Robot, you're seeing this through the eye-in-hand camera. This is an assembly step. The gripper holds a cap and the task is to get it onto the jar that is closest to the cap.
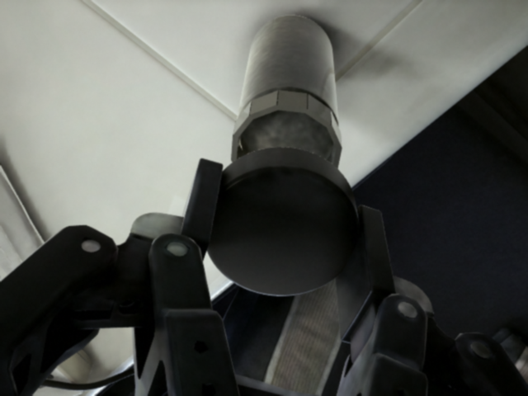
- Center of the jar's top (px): [285, 154]
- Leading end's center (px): [281, 212]
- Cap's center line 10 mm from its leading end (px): [280, 231]
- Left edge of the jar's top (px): [229, 151]
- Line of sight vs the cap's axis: 33°
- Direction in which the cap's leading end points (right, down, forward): [0.03, -0.53, 0.85]
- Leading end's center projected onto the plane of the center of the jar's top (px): [284, 149]
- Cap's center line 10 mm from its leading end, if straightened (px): [279, 233]
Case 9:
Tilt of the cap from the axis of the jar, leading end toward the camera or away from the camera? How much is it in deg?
5° away
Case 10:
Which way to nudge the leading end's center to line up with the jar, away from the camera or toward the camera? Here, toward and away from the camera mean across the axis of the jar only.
Away
